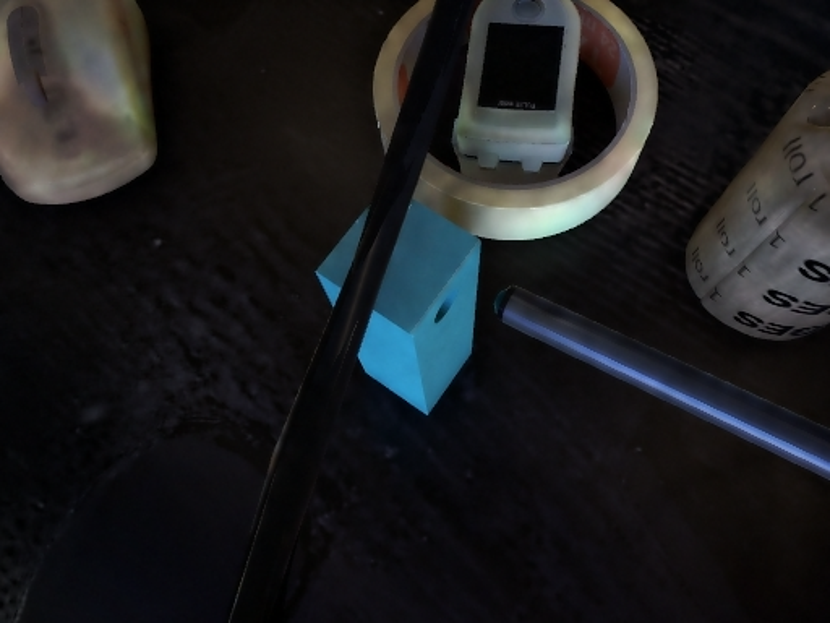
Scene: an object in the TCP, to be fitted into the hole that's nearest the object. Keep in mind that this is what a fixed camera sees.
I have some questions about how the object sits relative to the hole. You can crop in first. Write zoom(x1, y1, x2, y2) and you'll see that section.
zoom(410, 170, 650, 410)
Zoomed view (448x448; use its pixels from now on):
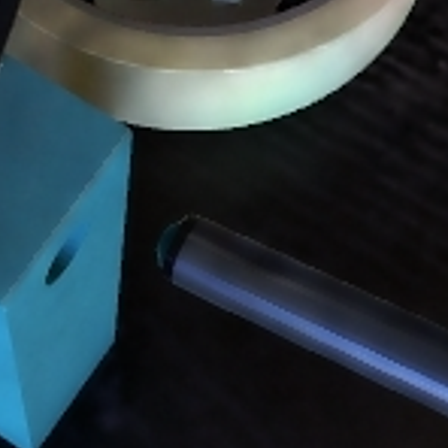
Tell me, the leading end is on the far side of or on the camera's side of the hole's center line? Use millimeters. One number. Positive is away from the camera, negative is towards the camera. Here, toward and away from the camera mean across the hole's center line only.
2
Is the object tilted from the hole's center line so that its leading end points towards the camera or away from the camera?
away
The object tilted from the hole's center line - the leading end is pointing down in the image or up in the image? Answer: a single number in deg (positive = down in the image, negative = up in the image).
7
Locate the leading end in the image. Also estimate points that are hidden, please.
(161,238)
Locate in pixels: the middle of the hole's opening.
(67,252)
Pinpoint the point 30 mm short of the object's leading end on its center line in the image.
(405,352)
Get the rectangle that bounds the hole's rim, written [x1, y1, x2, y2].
[45, 219, 89, 285]
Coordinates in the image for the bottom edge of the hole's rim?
(46,286)
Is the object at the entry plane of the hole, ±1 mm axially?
no
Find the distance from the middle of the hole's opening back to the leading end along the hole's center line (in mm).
8 mm
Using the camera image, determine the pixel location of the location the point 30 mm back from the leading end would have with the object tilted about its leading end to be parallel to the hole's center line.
(389,380)
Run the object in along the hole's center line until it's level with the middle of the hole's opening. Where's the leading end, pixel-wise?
(104,202)
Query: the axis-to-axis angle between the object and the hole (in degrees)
9°
